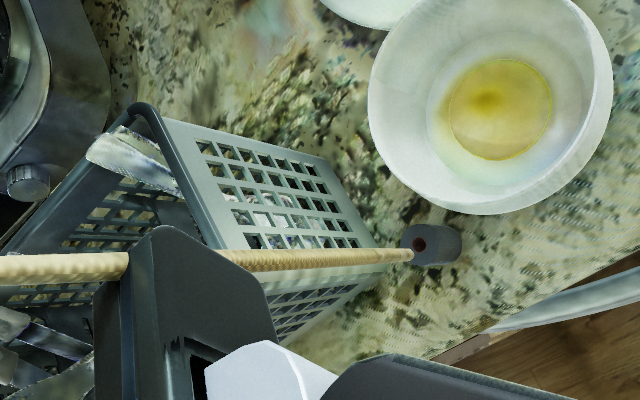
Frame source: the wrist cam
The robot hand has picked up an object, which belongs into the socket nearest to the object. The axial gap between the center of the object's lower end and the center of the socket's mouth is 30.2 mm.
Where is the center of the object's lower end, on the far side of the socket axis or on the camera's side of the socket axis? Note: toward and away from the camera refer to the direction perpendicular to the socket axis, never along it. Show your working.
Leading end at (408, 254), socket at (419, 244)
Gap along the axis ≈ 30.2 mm
Pushed straight in, it lands at (433, 253)
Its miss has a component of 14.4 px towards the camera
Scale that way ≈ 1.91 px/mm
Offset = 14.4 / 1.91 = 7.5 mm
So: camera's side
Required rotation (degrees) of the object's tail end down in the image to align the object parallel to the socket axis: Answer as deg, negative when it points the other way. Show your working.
Leading end at (408, 254)
50 mm back along its center line: (381, 255)
If it were straight, that would be at (353, 256)
The difference has a component of 0.5 px up in the image
At about 2.72 px/mm, that's 0.5 / 2.72 = 0.2 mm
Its tail end leans asin(0.2 / 50) = 0° that way
So: 0
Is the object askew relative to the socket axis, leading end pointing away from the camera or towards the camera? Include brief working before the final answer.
If it were straight, the object would be seen about 24° from end-on
It's seen about 11° from end-on
Its tail end leans 24 - 11 = 13° towards the camera, so its leading end points away from the camera
So: away
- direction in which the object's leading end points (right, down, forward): [0.34, 0.08, 0.94]
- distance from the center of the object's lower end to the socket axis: 8.8 mm
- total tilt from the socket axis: 13°
